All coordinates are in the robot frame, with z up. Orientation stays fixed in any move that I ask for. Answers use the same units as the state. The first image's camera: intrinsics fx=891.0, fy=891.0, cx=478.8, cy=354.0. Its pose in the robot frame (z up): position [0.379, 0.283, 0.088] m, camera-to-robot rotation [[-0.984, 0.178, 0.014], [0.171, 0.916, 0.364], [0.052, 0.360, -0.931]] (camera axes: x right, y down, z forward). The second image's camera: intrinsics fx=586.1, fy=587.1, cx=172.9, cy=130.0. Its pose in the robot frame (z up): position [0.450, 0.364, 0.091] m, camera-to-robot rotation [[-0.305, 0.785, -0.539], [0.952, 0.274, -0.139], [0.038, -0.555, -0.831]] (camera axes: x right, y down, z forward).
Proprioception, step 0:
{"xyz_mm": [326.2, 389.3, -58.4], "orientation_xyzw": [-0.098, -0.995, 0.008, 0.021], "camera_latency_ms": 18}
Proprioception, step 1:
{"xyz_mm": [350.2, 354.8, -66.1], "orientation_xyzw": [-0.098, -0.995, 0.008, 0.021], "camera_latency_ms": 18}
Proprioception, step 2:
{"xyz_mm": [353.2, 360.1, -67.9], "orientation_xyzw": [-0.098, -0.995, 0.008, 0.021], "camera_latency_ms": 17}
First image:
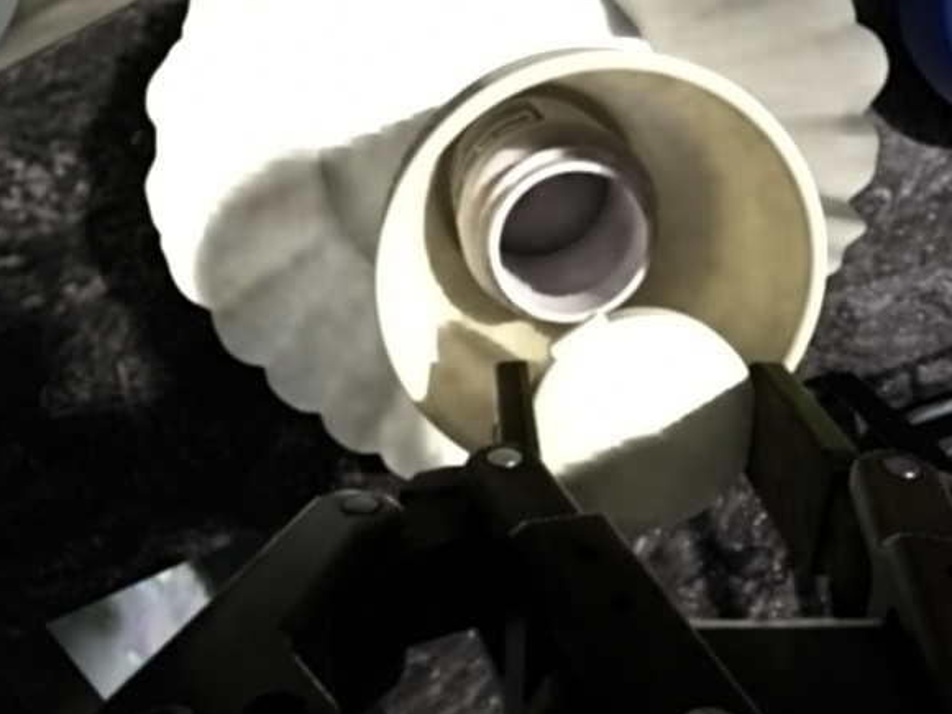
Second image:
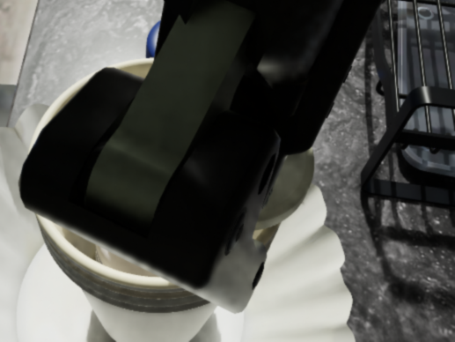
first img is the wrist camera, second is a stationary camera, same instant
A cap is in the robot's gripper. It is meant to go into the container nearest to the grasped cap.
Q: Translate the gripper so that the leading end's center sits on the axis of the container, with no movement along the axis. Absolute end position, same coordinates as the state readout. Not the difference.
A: [355.9, 334.9, -67.9]
